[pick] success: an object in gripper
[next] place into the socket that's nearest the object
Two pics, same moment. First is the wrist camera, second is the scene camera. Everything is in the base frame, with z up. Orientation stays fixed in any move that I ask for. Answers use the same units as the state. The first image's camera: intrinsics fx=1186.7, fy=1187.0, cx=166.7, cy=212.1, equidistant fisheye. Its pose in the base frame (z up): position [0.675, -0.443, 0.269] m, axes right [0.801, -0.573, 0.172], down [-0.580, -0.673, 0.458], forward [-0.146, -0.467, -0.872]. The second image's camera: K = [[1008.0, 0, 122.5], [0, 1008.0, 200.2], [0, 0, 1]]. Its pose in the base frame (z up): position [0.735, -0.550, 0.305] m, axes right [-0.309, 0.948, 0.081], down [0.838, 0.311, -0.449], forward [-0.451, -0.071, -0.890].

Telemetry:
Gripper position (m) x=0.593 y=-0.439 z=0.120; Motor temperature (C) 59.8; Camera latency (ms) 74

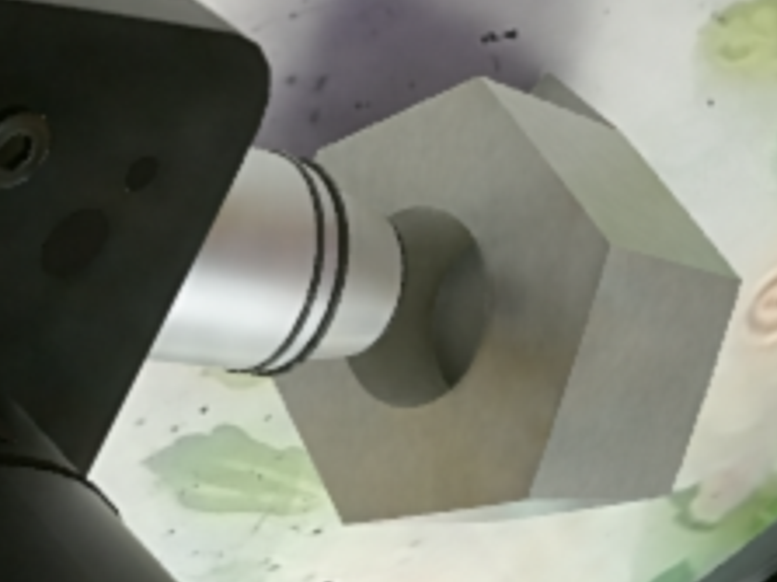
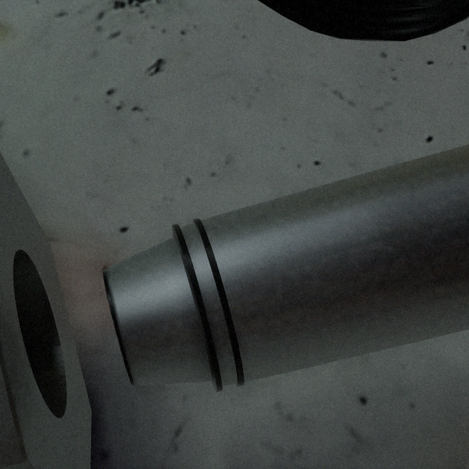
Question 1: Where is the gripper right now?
x=0.593 y=-0.439 z=0.120
